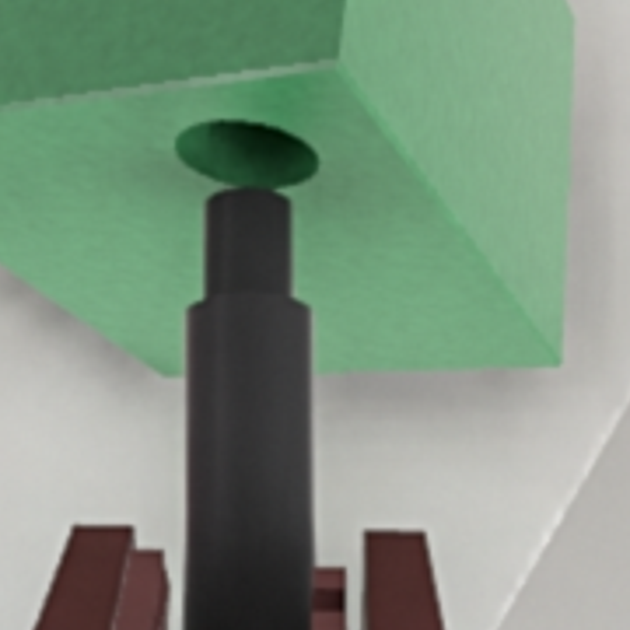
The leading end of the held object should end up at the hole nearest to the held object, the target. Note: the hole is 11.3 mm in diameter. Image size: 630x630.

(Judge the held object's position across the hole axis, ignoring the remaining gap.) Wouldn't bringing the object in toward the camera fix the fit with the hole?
Yes
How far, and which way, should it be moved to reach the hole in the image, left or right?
0.7 mm left
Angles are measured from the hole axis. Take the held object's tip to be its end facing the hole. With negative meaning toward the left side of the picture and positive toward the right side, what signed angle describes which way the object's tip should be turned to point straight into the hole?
+8.2°
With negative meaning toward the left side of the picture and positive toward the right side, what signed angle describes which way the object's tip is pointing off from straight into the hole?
-8.2°
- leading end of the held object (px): [247, 205]
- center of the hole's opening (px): [246, 156]
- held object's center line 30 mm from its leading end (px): [250, 604]
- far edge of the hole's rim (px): [242, 187]
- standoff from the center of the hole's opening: 3.1 mm
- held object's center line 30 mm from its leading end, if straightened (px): [188, 598]
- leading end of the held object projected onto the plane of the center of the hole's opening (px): [253, 170]
